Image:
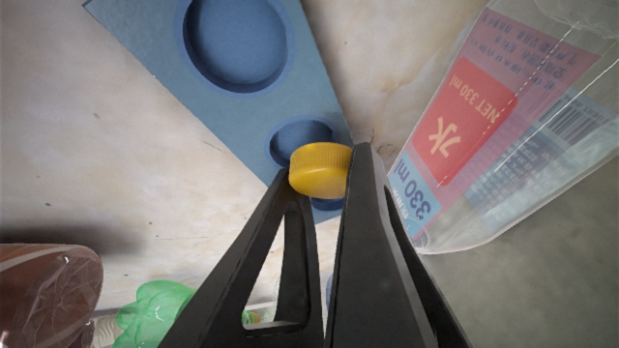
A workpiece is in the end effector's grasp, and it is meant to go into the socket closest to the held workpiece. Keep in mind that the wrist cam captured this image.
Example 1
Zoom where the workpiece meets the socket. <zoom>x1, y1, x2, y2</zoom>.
<zoom>210, 50, 400, 240</zoom>
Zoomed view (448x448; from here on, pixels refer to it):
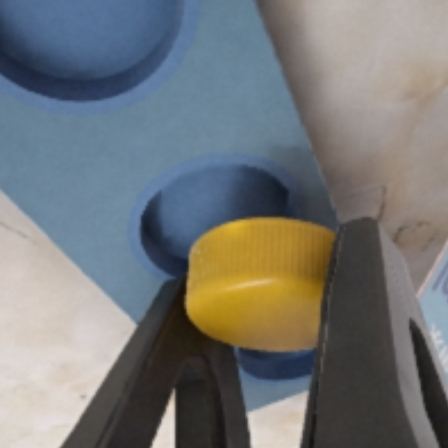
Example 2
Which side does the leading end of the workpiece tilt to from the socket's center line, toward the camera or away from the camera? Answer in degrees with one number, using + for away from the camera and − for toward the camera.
-12
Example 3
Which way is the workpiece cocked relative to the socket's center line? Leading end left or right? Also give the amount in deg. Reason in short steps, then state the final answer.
Leading end at (273, 264)
10 mm back along its center line: (270, 316)
If it were straight, that would be at (286, 308)
The difference has a component of 17.2 px left
At about 6.0 px/mm, that's 17.2 / 6.0 = 2.9 mm
Its tail end leans asin(2.9 / 10) = 17° that way, so its leading end points right
Final answer: right, 17°
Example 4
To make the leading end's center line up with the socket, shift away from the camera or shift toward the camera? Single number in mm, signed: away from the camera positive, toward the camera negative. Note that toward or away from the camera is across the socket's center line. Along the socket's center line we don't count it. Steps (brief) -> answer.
Leading end at (273, 264), socket at (219, 229)
Gap along the axis ≈ 15.8 mm
Pushed straight in, it lands at (256, 206)
Its miss has a component of 12.2 px toward the camera
Scale that way ≈ 3.77 px/mm
Offset = 12.2 / 3.77 = 3.2 mm
Final answer: +3.2
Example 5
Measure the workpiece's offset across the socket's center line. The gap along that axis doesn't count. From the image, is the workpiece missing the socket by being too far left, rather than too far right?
No
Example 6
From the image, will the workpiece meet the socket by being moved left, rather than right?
Yes
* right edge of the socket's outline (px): (295, 208)
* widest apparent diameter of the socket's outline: 157 px
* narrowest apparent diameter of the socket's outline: 117 px
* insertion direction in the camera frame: [-0.17, -0.75, 0.64]
